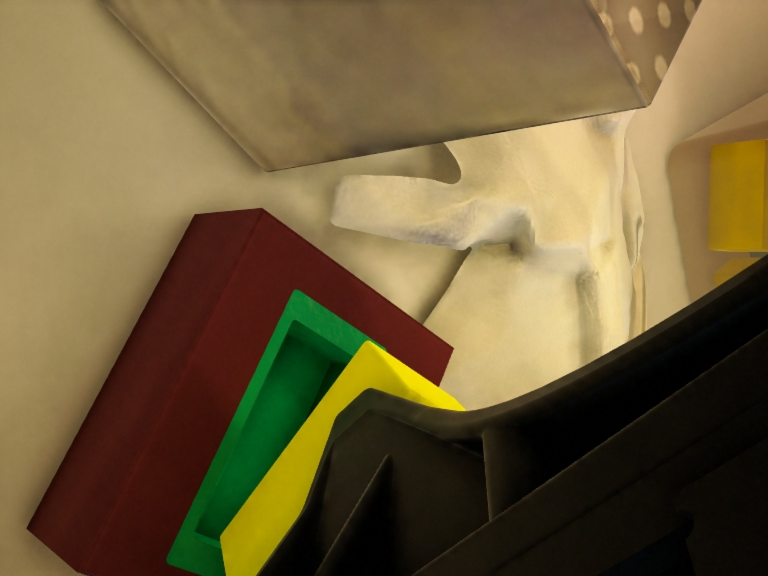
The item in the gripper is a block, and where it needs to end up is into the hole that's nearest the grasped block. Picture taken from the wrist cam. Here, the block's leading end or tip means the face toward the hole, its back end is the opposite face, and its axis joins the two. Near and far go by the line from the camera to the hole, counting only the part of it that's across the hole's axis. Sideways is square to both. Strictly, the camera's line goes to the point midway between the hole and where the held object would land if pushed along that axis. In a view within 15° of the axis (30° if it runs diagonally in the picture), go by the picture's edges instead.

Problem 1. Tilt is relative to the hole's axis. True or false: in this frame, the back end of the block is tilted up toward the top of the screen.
False

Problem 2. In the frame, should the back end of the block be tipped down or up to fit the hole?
up

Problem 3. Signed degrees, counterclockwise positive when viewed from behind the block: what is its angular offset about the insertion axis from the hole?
-2

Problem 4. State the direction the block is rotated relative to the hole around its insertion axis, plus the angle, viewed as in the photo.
clockwise, 2°

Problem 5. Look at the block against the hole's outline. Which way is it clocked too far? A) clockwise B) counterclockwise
A

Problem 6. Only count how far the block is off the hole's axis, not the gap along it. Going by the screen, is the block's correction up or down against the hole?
The correction is up on the screen.

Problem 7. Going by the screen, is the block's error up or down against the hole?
The error is down on the screen.

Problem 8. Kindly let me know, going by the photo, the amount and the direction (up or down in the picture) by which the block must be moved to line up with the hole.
Up, 1 mm

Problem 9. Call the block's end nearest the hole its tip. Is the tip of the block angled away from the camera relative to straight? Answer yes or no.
yes

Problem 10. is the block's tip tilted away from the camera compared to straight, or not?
yes

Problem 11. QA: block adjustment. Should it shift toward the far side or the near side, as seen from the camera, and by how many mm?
Far side, 1 mm
